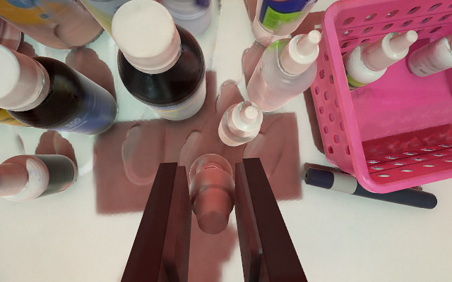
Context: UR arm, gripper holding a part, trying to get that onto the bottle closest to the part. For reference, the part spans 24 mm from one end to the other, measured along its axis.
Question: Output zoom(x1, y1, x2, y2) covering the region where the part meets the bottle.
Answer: zoom(160, 160, 260, 260)
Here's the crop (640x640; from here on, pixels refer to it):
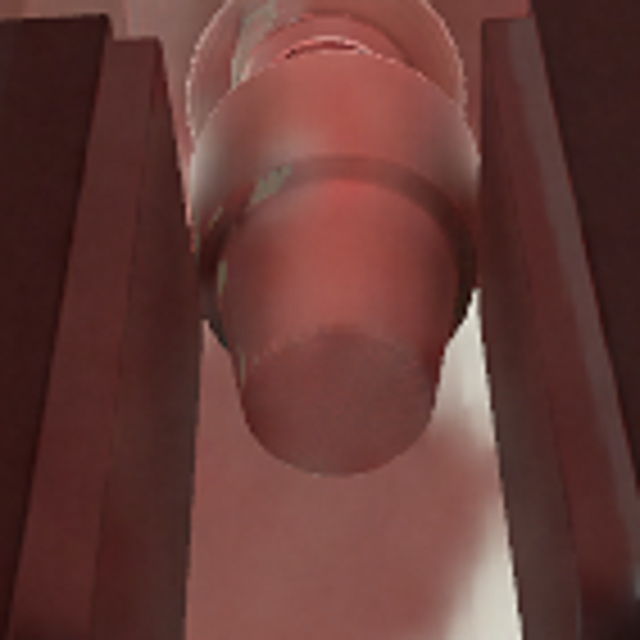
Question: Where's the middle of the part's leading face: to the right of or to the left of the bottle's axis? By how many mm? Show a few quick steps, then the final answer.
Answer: Leading end at x=335, y=177, bottle at x=328, y=118
Gap along the axis ≈ 35.2 mm
Pushed straight on, it lands at x=331, y=121
Its miss has a component of 3.2 px to the right
Scale that way ≈ 10.78 px/mm
Offset = 3.2 / 10.78 = 0.3 mm
Answer: right, 0.3 mm
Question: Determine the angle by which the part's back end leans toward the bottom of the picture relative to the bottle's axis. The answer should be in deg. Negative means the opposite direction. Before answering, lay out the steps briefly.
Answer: Leading end at x=335, y=177
20 mm back along its center line: x=338, y=359
If it were straight, that would be at x=339, y=230
The difference has a component of 133.9 px toward the bottom of the picture
At about 18.31 px/mm, that's 133.9 / 18.31 = 7.3 mm
Its back end leans asin(7.3 / 20) = 21° that way, so its leading end points toward the top of the picture
Answer: 21
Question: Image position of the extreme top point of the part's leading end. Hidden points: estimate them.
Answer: x=336, y=45
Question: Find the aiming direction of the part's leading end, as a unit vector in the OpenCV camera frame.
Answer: [-0.07, -0.31, 0.95]
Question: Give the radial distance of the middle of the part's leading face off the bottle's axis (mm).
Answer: 0.4 mm
